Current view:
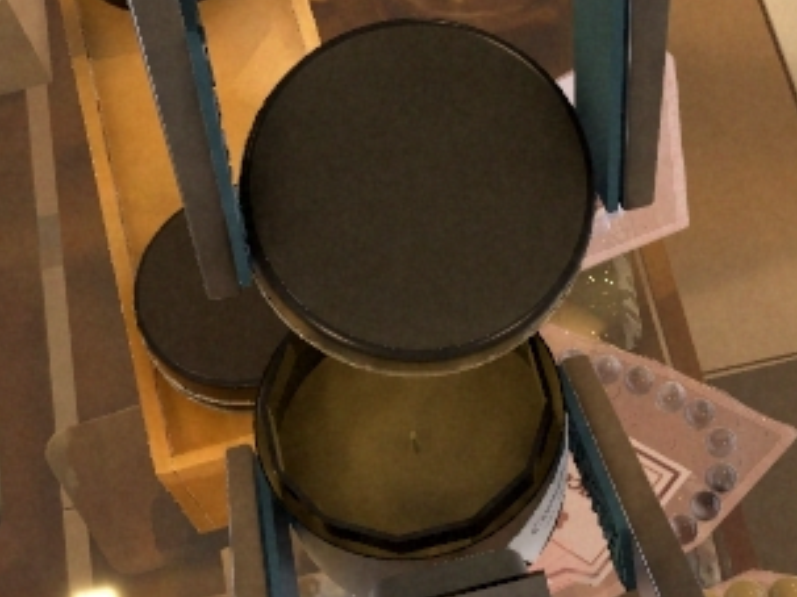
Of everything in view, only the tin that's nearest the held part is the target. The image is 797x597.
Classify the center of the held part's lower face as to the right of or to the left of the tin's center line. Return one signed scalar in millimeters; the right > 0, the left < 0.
10.7
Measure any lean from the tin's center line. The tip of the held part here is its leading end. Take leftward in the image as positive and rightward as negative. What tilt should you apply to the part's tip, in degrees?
-6°
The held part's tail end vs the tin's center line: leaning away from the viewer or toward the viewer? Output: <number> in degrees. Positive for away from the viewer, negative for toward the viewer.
-16
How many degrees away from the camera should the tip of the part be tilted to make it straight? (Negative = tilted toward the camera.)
-16°
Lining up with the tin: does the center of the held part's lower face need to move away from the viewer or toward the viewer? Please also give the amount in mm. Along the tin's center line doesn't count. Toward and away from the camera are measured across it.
Toward, 26.4 mm
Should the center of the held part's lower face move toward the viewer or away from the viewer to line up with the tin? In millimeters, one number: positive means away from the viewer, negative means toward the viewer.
-26.4
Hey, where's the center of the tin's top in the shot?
[403, 403]
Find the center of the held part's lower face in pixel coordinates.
[414, 202]
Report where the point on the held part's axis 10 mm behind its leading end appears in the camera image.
[417, 185]
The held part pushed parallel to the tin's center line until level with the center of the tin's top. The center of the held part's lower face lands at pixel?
[428, 279]
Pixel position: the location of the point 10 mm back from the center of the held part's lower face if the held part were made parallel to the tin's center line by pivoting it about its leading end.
[408, 173]
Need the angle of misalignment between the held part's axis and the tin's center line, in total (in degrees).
17°
